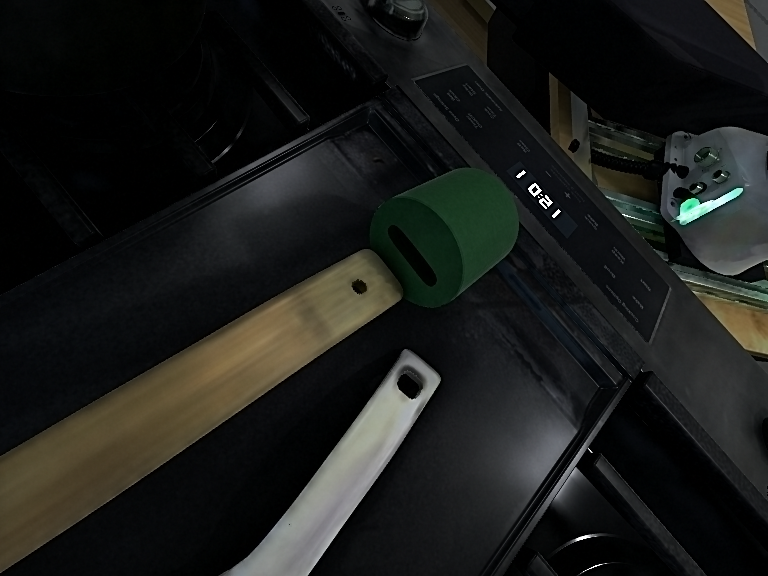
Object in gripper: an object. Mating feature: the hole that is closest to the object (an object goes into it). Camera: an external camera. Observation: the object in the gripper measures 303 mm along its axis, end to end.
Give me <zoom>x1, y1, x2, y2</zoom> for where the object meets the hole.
<zoom>150, 140, 540, 530</zoom>
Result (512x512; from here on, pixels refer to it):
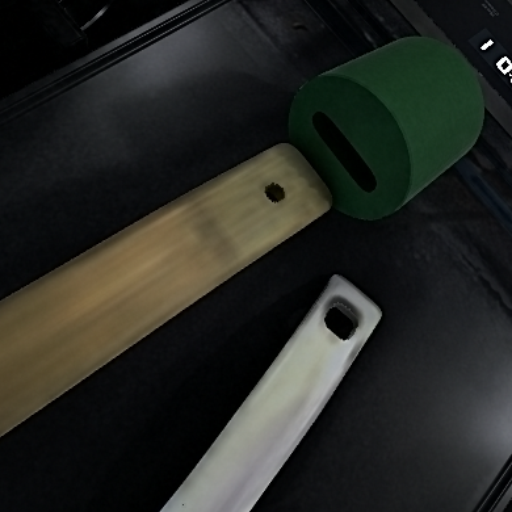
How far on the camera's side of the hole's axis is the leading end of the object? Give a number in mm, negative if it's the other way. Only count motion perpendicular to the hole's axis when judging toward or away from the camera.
-16.7
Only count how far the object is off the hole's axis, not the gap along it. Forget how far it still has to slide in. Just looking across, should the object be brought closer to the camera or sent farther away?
closer
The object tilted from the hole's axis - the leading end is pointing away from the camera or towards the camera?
Away
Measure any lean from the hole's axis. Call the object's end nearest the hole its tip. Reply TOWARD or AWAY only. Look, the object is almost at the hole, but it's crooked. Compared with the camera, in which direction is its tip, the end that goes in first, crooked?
AWAY
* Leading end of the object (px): (309, 172)
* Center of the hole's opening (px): (344, 151)
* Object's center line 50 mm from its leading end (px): (184, 253)
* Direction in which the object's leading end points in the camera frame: [0.65, -0.44, 0.63]
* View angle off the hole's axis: 46.6 degrees
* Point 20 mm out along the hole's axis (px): (298, 180)
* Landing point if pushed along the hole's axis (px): (313, 170)
